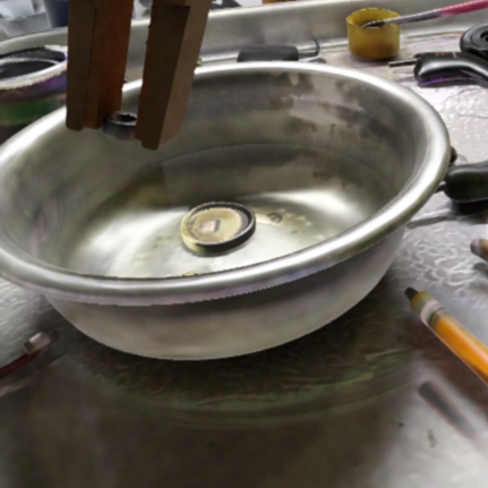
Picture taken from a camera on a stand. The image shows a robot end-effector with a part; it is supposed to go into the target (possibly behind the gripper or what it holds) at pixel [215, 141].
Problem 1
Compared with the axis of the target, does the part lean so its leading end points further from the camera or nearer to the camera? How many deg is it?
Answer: 4.0 degrees nearer

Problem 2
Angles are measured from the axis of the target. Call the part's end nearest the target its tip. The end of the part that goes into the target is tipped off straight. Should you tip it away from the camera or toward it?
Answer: away

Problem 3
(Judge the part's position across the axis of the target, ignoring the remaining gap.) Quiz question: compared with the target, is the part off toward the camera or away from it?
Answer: Toward it

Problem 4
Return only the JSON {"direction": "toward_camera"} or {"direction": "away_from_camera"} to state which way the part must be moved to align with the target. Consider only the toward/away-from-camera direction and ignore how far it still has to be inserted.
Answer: {"direction": "away_from_camera"}

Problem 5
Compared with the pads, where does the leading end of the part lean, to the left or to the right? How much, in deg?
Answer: 0.4 degrees right

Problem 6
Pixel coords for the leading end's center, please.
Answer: x=123, y=134

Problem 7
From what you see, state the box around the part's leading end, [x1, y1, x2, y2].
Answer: [101, 127, 145, 141]

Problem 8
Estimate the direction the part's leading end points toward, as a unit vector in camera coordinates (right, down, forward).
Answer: [-0.20, 0.94, 0.28]

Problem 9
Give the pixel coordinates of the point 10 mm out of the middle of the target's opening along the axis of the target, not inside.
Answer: x=209, y=112

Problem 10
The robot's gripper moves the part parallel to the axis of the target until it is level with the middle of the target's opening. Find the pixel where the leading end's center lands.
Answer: x=140, y=206

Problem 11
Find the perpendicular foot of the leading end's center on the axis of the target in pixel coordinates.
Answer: x=203, y=77

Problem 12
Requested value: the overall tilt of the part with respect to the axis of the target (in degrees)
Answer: 17.8
